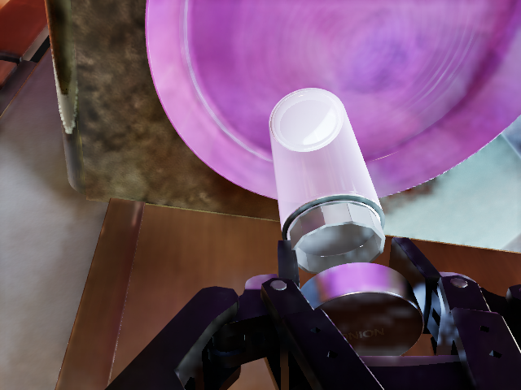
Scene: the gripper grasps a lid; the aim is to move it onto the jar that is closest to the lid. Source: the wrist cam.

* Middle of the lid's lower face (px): (352, 304)
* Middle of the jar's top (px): (338, 251)
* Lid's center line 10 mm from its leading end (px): (358, 327)
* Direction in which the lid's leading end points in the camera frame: [0.00, -0.57, 0.82]
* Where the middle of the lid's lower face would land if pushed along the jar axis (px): (341, 256)
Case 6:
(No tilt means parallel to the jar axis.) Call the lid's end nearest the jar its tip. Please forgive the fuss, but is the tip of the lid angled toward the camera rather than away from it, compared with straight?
No
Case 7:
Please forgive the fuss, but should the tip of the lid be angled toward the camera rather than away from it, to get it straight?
Yes
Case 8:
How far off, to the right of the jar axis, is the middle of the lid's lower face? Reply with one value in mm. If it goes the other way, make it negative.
+0.6
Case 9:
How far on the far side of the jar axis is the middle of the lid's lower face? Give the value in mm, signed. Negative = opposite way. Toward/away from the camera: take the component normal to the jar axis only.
+4.4
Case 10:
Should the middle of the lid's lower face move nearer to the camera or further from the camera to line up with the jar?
Nearer
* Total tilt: 13°
